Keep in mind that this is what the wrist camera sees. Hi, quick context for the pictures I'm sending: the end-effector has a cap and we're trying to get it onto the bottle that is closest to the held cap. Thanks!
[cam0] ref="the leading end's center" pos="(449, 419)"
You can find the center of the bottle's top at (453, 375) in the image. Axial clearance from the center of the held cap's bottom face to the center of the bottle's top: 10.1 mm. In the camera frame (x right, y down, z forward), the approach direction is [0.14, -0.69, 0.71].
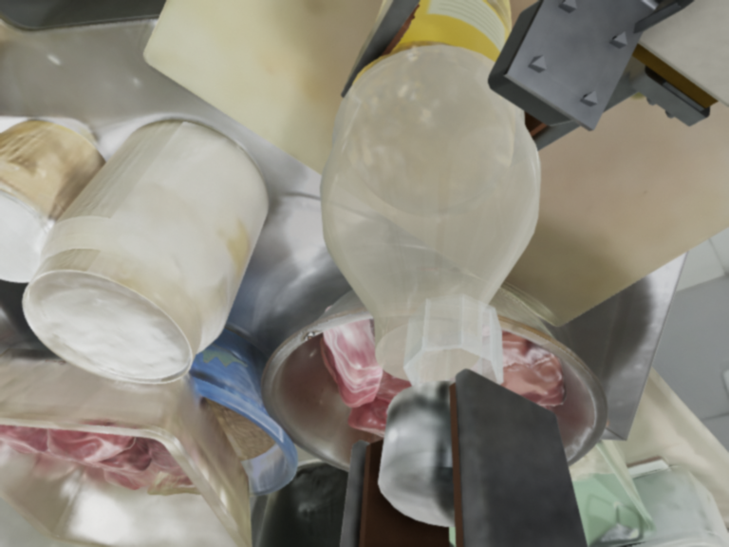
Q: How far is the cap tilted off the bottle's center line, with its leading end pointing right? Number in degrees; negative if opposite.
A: 0
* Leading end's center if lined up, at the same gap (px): (451, 410)
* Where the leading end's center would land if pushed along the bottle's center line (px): (450, 384)
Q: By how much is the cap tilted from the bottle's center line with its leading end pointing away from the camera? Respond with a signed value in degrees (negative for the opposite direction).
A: 2
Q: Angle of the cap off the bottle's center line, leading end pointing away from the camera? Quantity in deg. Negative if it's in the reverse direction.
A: 2
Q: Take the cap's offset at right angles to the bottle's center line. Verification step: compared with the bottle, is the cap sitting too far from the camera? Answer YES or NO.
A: YES
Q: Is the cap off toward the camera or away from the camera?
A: away from the camera
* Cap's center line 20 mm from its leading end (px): (445, 498)
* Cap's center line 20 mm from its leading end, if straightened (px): (445, 500)
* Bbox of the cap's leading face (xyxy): [387, 380, 513, 454]
